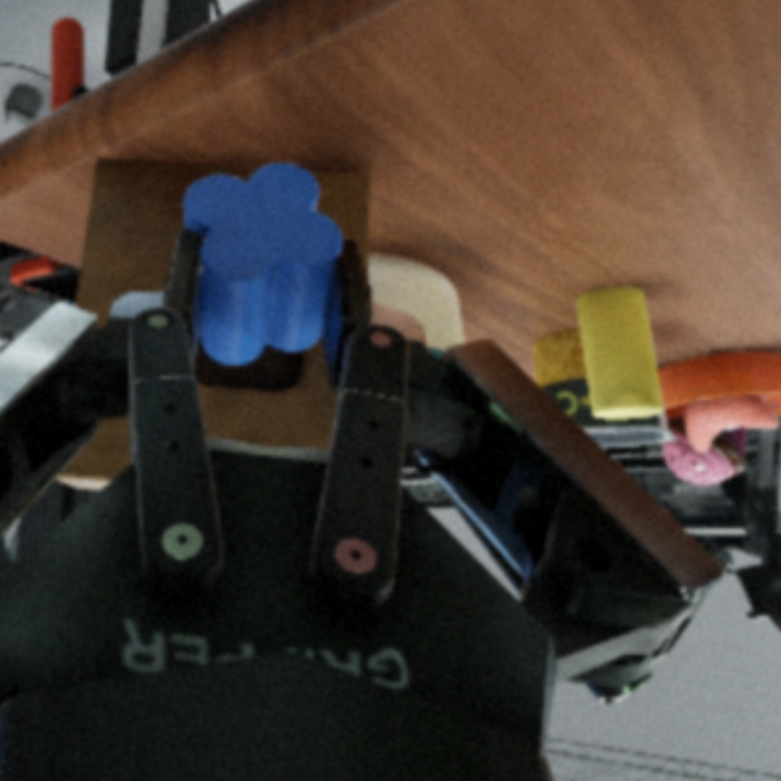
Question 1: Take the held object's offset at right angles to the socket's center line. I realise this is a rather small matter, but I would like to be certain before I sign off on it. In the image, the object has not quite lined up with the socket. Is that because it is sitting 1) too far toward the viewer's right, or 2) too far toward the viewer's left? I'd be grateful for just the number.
1
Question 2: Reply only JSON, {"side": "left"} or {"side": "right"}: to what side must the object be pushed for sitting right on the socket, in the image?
{"side": "left"}
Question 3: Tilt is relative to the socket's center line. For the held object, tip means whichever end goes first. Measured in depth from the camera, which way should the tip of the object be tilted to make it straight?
Away from the camera
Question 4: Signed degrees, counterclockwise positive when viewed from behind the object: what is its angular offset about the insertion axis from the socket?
+20.2
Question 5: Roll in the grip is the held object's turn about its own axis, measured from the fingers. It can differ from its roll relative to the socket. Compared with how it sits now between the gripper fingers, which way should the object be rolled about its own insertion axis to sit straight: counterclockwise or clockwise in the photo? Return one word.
clockwise
